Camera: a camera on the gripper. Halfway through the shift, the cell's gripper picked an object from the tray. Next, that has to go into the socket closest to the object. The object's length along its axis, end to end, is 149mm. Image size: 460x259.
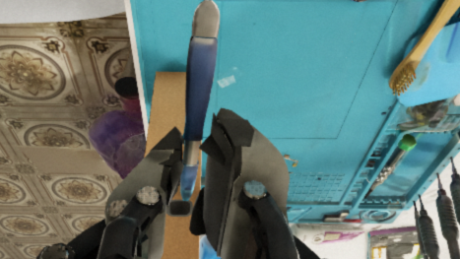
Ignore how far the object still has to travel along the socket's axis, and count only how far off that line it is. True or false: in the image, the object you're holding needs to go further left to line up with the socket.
True
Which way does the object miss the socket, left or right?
right
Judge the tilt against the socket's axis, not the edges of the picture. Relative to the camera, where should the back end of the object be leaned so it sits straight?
Away from the camera
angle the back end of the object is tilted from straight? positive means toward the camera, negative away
+7°
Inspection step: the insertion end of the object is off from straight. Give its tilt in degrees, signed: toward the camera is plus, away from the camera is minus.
-7°
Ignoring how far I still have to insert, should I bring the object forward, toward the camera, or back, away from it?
I should bring it forward.
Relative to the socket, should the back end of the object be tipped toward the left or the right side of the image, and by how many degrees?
Toward the left side, 3 degrees
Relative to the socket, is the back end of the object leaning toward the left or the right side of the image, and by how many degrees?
Toward the right side, 3 degrees
